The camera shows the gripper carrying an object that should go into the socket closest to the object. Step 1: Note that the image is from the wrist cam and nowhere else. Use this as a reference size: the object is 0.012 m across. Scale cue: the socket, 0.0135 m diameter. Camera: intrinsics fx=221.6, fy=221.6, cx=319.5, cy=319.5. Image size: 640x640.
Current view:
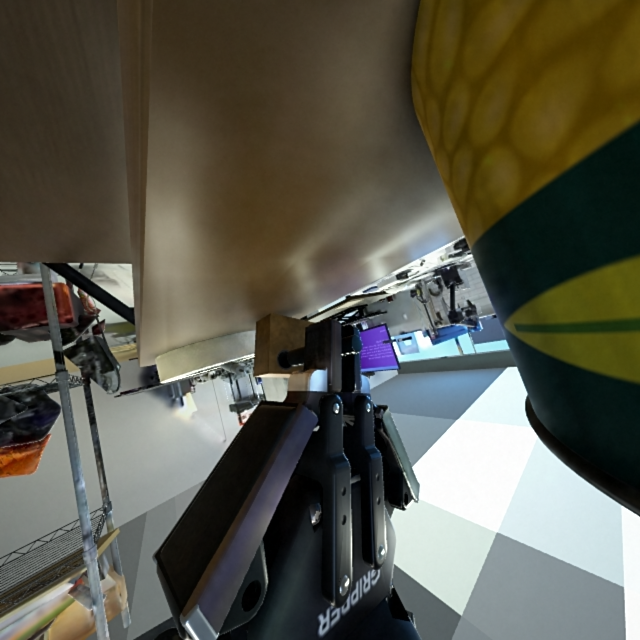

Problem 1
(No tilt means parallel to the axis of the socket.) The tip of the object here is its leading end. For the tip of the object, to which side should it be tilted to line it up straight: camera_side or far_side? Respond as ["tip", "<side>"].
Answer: ["tip", "far_side"]
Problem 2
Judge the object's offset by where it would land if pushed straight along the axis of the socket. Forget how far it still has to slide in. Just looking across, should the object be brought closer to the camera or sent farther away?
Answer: farther away
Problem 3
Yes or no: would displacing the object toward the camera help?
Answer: No
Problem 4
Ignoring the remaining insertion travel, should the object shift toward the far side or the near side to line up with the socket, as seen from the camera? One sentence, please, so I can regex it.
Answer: It should shift toward the far side.
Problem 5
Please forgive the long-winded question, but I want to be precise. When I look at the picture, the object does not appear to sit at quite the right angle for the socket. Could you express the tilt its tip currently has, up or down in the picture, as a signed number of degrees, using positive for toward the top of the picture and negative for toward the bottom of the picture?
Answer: +2°
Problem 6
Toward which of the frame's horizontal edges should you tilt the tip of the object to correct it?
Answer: Toward the bottom edge
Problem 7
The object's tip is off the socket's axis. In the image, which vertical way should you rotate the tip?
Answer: Down
